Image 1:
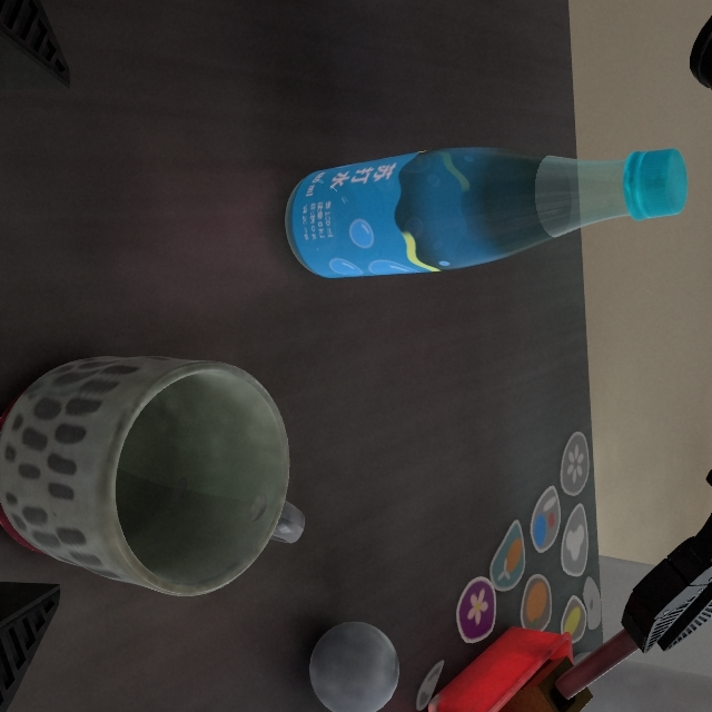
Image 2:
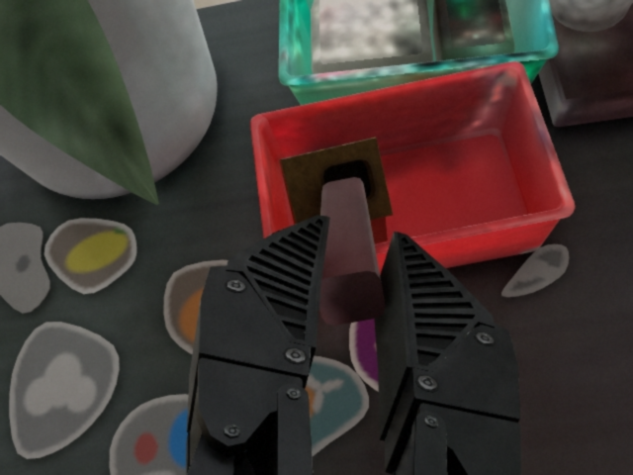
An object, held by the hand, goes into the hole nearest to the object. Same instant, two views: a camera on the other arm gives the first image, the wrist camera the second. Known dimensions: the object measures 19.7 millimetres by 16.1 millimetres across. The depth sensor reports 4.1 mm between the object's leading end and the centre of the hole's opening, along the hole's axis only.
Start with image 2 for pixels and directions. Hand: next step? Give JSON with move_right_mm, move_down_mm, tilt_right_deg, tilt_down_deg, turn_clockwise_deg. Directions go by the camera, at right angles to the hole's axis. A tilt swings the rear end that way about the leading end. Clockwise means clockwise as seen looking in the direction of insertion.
{"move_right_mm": 3.1, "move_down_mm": -5.9, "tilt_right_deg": 7, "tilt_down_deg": -14, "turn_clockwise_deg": -1}
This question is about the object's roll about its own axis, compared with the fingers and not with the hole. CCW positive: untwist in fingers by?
-24°
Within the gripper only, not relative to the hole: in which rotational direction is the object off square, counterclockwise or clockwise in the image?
Counterclockwise
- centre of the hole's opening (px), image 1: (562,696)
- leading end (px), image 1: (565,686)
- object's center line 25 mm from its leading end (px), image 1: (585,672)
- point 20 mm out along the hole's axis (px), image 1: (579,692)
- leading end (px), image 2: (344,195)
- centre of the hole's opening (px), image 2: (349,183)
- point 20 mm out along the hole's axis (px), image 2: (356,183)
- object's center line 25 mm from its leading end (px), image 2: (345,211)
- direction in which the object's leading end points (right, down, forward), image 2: [0.03, -0.34, 0.94]
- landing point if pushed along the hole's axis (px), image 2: (343,195)
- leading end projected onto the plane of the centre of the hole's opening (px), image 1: (562,687)
